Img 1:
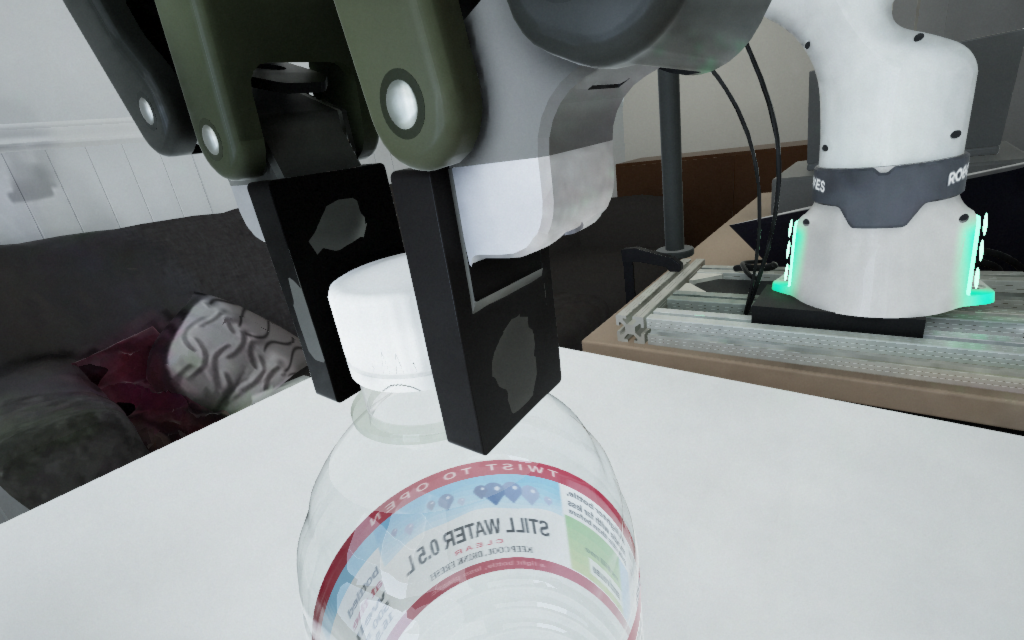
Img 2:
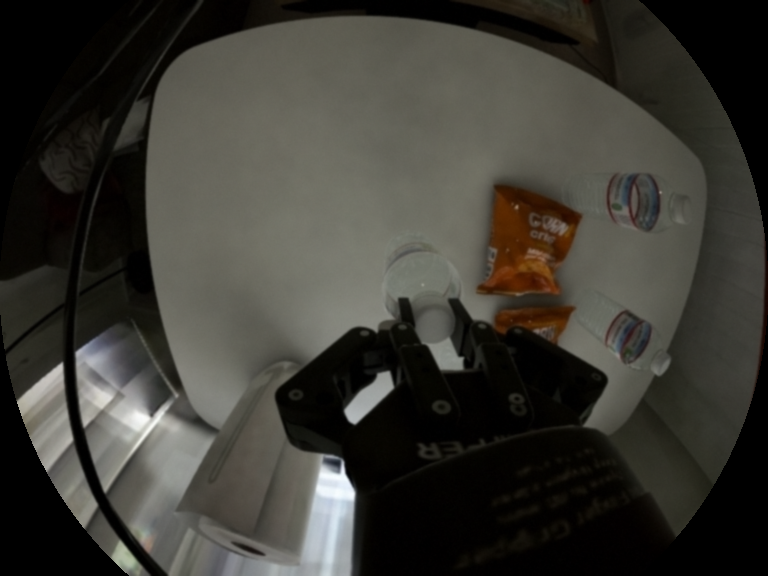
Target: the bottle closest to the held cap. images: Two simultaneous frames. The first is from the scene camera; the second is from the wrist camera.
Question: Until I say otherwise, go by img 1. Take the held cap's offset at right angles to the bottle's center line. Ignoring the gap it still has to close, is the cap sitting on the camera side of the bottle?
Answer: No

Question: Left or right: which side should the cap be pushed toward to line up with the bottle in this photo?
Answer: left

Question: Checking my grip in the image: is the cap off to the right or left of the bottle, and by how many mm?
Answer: Right, 0.8 mm

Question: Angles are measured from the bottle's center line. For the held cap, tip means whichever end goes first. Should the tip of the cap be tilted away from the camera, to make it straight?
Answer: No

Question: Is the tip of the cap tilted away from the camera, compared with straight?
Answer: Yes
